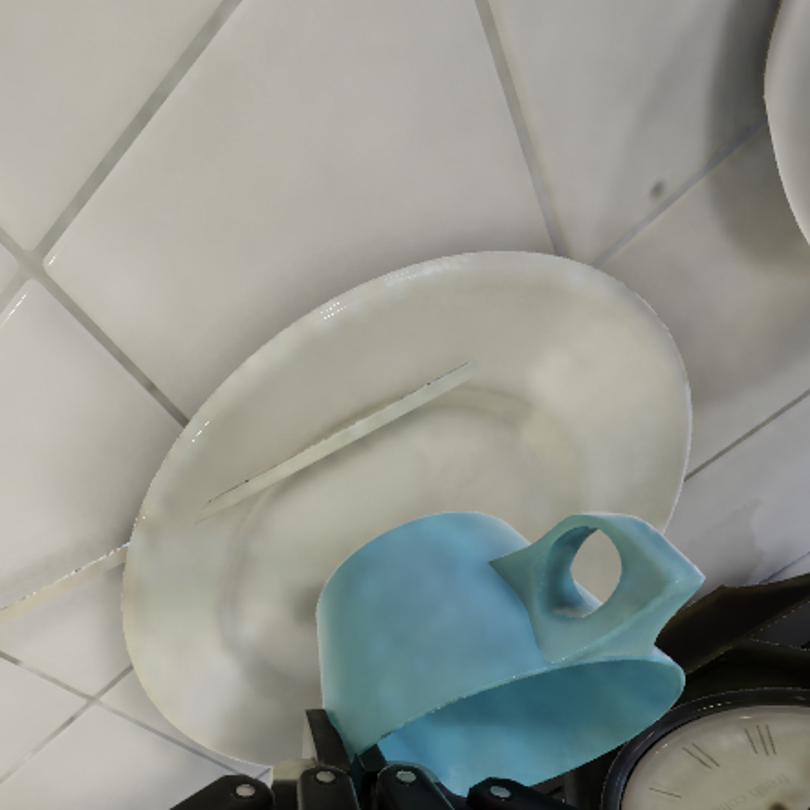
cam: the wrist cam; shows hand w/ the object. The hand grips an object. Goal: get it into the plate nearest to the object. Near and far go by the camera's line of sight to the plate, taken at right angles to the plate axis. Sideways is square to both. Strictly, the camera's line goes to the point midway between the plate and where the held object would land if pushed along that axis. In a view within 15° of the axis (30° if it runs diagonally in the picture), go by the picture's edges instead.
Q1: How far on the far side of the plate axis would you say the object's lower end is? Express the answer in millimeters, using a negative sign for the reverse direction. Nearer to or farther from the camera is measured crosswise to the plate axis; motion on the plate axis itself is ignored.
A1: -13
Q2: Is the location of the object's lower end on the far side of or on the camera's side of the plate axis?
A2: Camera's side
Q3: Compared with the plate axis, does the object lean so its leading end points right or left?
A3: Right
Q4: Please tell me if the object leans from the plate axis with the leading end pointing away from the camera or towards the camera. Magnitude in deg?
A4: 9° towards
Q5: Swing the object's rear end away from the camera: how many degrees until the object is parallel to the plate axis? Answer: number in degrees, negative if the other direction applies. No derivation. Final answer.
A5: -9
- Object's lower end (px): (413, 585)
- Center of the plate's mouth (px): (410, 598)
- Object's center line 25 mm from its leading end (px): (441, 643)
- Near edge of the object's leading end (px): (371, 535)
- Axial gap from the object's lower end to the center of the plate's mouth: 8 mm
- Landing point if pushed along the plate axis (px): (403, 572)
